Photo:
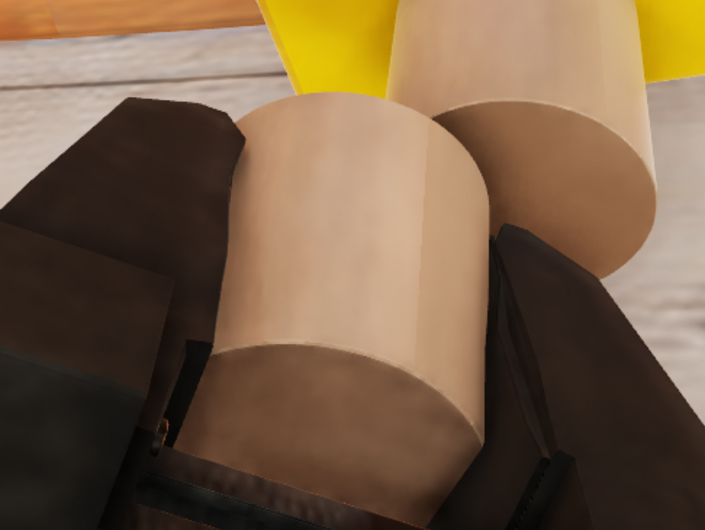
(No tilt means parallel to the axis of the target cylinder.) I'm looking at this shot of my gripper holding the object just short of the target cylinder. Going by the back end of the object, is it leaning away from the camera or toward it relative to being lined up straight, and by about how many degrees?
Toward the camera, 3°
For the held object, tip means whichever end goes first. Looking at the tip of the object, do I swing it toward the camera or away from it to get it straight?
Toward
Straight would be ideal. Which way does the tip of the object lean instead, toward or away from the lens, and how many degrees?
Away from the lens, 3°
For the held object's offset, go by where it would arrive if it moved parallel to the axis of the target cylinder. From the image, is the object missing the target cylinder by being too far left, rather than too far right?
Yes
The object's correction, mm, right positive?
16.9 mm
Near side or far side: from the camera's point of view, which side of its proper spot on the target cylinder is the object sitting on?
Near side
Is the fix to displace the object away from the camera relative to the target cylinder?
Yes
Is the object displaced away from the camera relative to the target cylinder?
No
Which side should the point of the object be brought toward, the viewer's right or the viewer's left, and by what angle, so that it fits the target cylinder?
The viewer's right, 2°
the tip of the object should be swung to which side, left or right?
right
